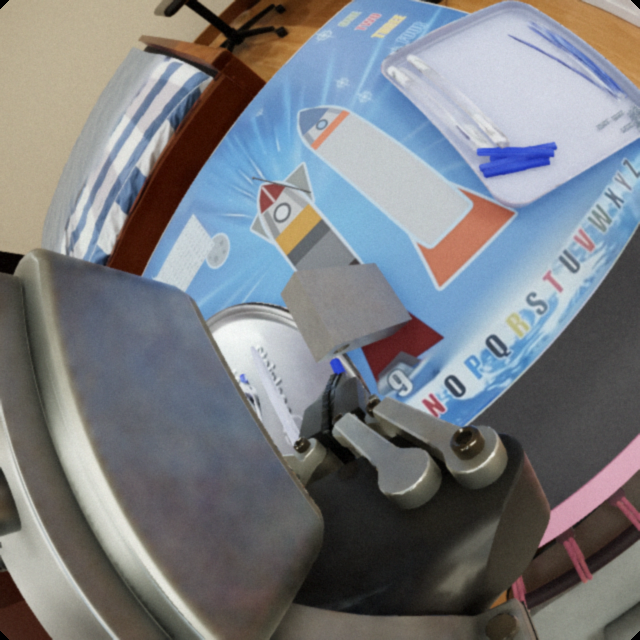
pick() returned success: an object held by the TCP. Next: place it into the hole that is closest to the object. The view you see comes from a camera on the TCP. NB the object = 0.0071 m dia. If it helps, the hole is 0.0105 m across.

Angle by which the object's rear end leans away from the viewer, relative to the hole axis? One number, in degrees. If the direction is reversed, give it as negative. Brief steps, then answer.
If it were straight, the object would be seen about 79° from end-on
It's seen about 66° from end-on
Its rear end leans 79 - 66 = 13° toward the viewer, so its leading end points away from the viewer
=> -13
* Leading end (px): (333,359)
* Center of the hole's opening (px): (341,349)
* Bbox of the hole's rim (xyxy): [333, 344, 349, 353]
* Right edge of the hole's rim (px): (349,344)
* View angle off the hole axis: 78°
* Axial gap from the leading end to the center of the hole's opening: 3.7 mm
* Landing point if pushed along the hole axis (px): (330,354)
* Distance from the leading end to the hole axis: 7.1 mm
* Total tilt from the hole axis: 14°
